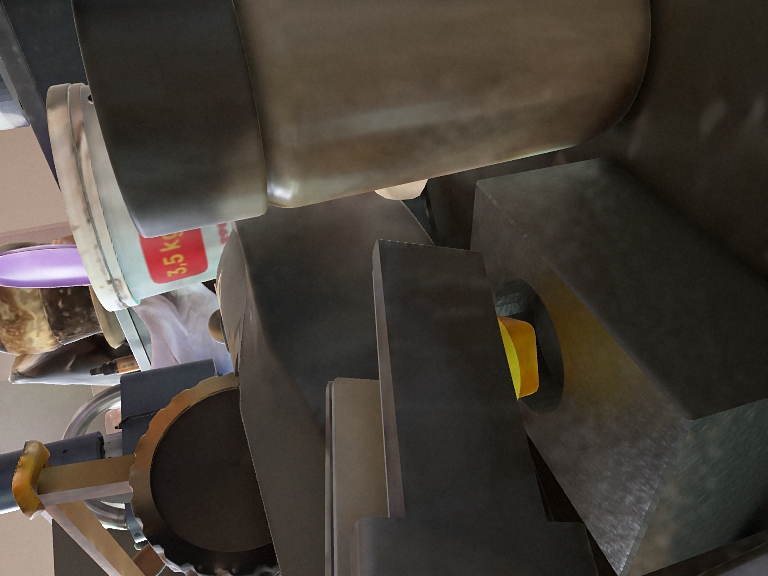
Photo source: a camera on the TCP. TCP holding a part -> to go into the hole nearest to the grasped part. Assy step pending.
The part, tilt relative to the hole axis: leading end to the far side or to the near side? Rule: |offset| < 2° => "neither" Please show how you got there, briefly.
If it were straight, the part would be seen about 66° from end-on
It's seen about 55° from end-on
Its rear end leans 66 - 55 = 11° to the near side, so its leading end points to the far side
Answer: Far side
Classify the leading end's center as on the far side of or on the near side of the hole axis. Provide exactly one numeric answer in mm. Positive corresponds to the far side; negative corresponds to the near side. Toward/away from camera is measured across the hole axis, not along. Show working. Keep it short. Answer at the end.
Leading end at (515, 352), hole at (525, 345)
Gap along the axis ≈ 2.5 mm
Pushed straight in, it lands at (525, 349)
Its miss has a component of 0.9 px to the far side
Scale that way ≈ 2.02 px/mm
Offset = 0.9 / 2.02 = 0.4 mm
Answer: 0.4
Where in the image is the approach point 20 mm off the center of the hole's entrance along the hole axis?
(437, 368)
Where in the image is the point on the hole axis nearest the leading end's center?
(514, 348)
